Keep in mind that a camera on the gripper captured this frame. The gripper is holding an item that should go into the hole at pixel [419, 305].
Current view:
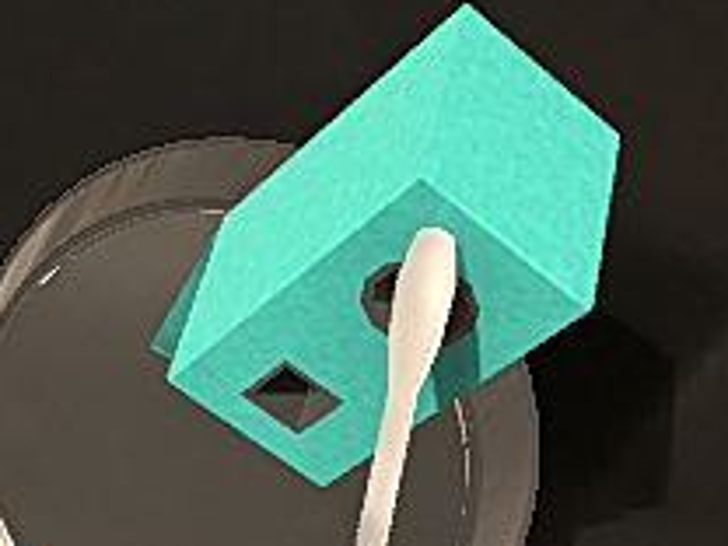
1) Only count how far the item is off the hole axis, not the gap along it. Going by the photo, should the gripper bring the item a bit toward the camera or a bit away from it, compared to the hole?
A bit away from the camera, 9.5 mm.
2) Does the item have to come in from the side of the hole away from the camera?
No
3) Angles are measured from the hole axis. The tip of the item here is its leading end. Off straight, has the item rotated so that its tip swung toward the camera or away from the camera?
Toward the camera
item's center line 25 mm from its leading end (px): (381,494)
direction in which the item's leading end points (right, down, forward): [0.20, -0.91, 0.37]
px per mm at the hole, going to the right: 11.3
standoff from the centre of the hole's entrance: 0.1 mm
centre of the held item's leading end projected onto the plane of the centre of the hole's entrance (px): (438,226)
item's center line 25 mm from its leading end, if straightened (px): (384,446)
